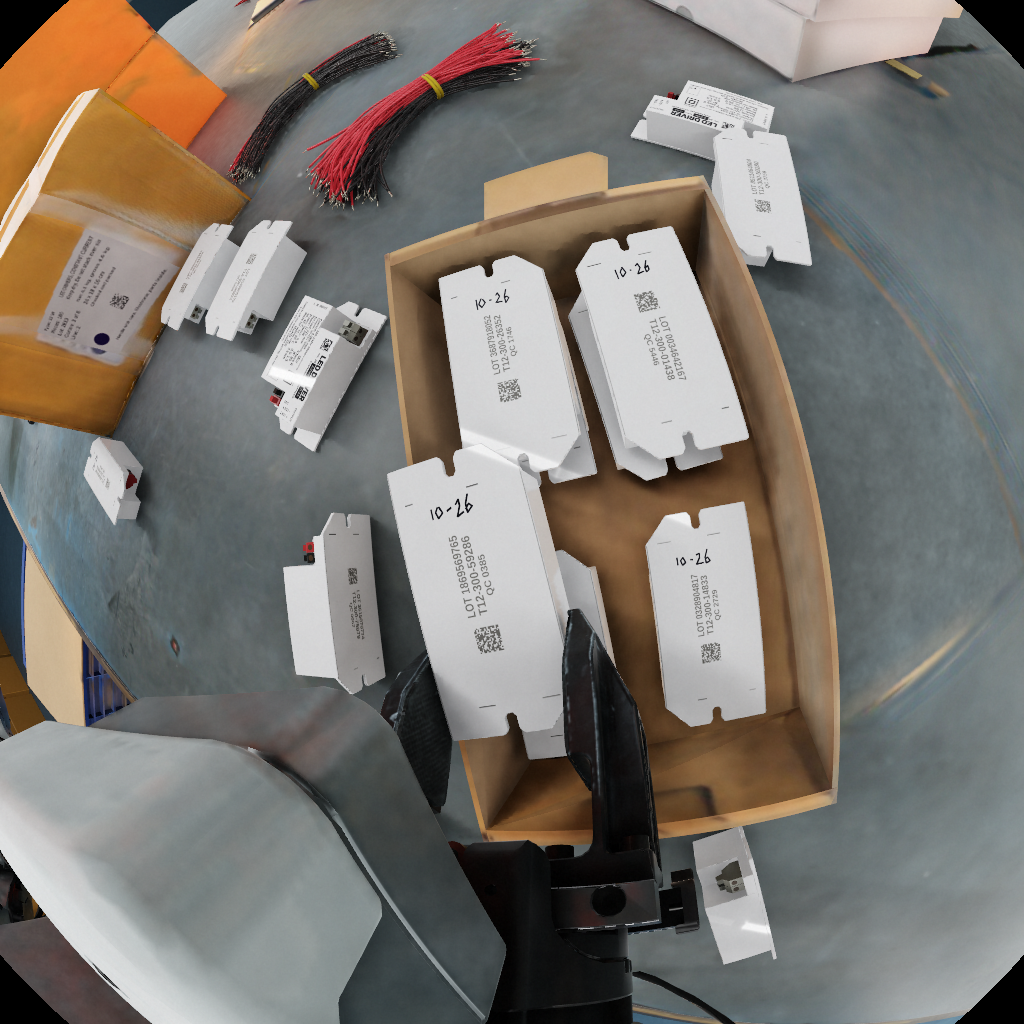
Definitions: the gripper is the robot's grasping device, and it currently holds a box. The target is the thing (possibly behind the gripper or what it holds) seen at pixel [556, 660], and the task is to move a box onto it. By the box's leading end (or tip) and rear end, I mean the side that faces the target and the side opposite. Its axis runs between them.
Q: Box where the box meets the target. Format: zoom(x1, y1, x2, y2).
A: zoom(220, 260, 790, 830)
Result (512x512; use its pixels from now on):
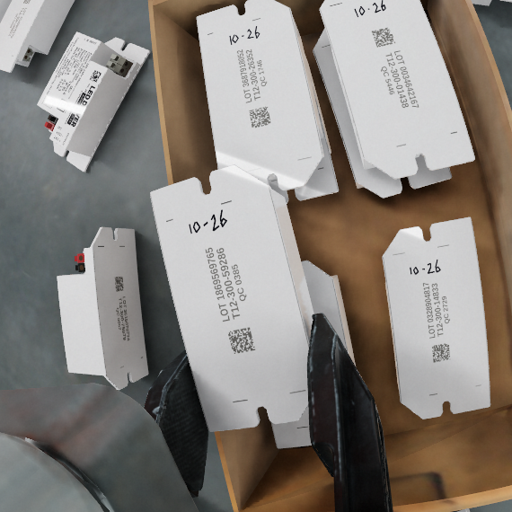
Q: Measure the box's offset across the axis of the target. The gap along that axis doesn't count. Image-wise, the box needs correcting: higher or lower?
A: Lower
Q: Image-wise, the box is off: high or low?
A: High
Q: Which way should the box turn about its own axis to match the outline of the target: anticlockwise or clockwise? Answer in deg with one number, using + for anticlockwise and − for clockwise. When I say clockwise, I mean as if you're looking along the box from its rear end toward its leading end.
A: -2
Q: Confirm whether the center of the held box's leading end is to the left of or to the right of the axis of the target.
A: Left
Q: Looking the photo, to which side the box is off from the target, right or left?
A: Left
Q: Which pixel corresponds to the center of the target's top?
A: [302, 359]
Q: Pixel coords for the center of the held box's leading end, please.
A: [254, 293]
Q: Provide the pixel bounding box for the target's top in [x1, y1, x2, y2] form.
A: [240, 260, 360, 448]
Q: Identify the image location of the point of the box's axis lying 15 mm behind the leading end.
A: [242, 298]
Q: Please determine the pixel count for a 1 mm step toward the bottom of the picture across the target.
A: 2.2
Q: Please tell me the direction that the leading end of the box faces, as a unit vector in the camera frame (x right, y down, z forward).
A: [0.24, 0.05, 0.97]
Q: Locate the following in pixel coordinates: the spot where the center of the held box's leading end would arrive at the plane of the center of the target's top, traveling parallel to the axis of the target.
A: [270, 286]
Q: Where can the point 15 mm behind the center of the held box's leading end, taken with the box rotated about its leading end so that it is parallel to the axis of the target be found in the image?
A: [242, 298]
